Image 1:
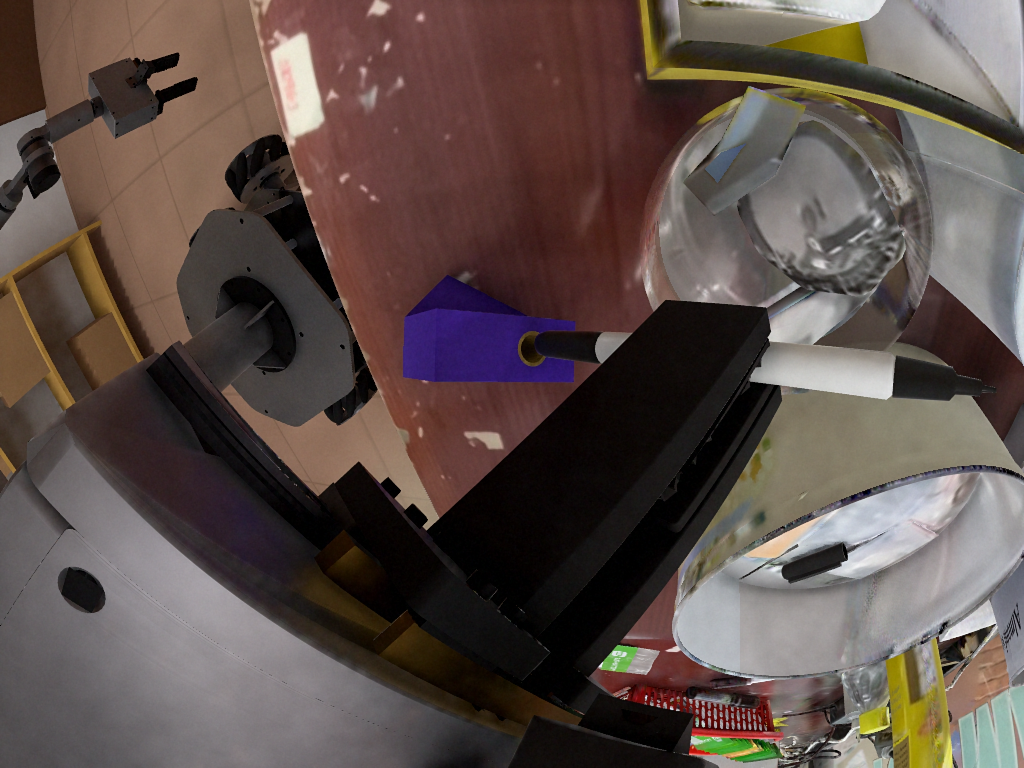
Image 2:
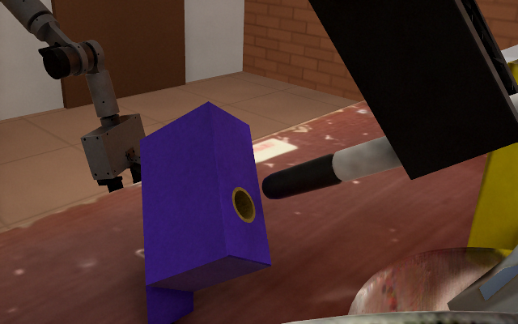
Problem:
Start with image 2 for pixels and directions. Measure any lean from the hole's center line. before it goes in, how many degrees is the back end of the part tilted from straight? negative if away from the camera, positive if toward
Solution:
+6°

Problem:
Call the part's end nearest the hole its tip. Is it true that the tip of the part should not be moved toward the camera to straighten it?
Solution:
No

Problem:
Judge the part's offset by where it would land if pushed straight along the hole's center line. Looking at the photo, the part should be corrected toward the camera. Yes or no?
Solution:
Yes

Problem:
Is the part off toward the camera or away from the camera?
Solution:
away from the camera

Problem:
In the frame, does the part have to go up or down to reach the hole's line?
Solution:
It has to go down in the frame.

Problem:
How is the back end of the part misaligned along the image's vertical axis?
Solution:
Tilted down
